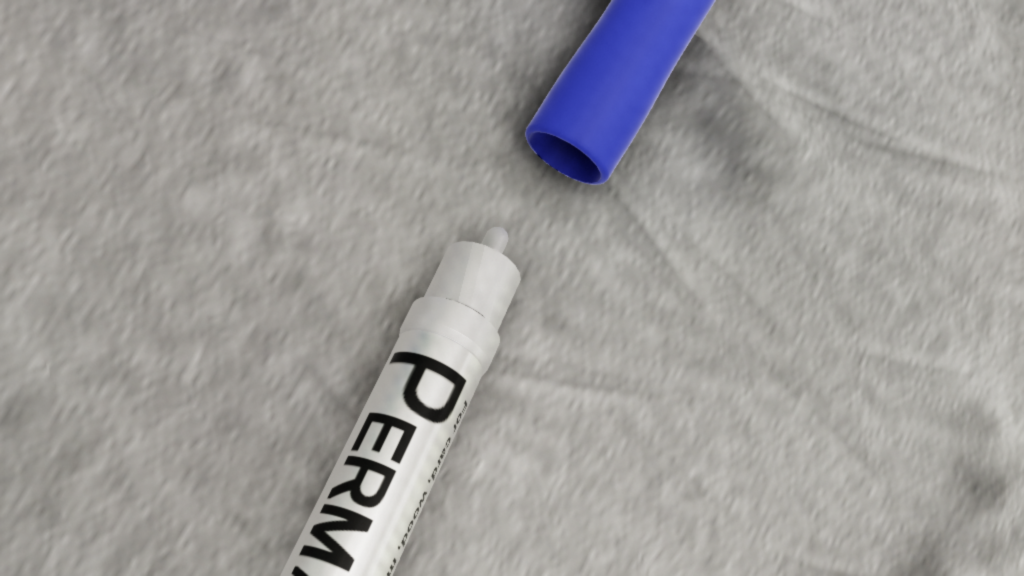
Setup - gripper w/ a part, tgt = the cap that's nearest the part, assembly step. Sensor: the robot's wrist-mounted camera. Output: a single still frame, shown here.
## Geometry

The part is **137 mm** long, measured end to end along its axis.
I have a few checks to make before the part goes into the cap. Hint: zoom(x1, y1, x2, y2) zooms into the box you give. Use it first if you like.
zoom(260, 0, 810, 550)
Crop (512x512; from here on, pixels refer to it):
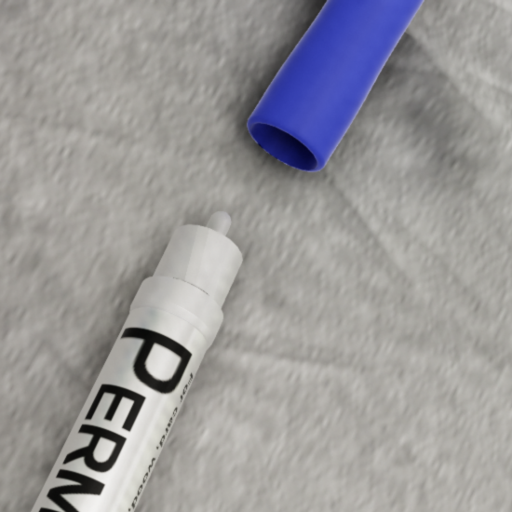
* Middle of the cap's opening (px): (283, 147)
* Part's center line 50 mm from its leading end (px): (106, 463)
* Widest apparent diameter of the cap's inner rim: 77 px
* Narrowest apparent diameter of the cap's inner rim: 27 px
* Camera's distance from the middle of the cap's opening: 20.4 cm
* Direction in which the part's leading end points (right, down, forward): [0.36, -0.80, 0.48]
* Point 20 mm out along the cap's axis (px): (228, 235)
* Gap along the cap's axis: 18.2 mm
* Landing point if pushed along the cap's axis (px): (276, 131)

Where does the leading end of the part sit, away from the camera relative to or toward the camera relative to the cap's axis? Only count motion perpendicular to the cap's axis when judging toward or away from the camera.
Toward

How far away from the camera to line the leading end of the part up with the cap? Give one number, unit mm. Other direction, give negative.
4.7

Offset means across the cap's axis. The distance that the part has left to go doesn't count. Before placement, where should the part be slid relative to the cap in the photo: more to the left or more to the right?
It should be slid more to the right.

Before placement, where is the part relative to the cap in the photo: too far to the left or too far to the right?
It's too far to the left.

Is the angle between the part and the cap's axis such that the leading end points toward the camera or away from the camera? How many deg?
Away, 15 deg

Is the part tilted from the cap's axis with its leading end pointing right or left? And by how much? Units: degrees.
Left, 6 deg
